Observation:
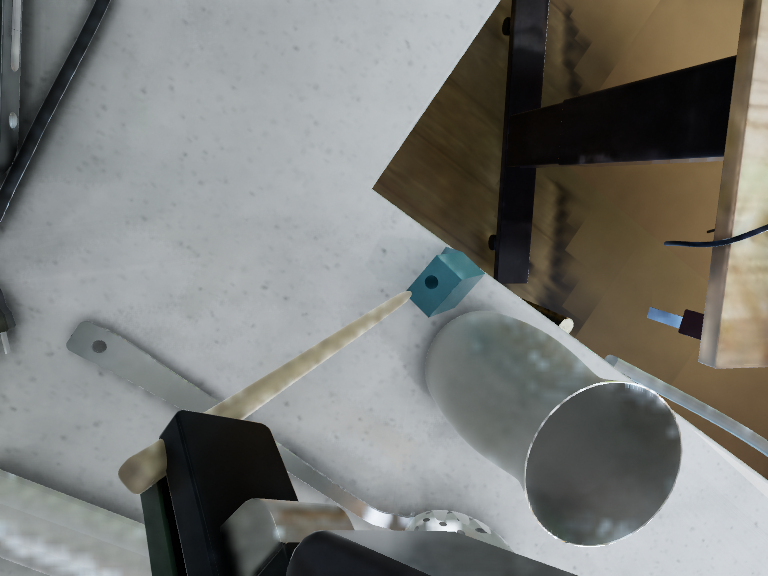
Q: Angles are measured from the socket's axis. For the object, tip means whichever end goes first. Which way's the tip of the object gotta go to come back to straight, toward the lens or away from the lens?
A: Toward
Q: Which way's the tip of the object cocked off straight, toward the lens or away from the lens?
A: Away
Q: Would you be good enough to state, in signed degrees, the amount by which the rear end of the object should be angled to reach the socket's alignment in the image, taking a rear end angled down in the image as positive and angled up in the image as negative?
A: -5.0°
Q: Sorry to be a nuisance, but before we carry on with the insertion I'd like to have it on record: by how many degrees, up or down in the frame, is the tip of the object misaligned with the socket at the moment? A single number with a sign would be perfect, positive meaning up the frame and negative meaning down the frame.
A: +5.0°
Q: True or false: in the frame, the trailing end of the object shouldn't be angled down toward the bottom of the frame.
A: True
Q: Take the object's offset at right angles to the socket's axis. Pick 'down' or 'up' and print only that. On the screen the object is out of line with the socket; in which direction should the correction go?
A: up
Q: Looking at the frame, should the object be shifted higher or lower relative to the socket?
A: Higher
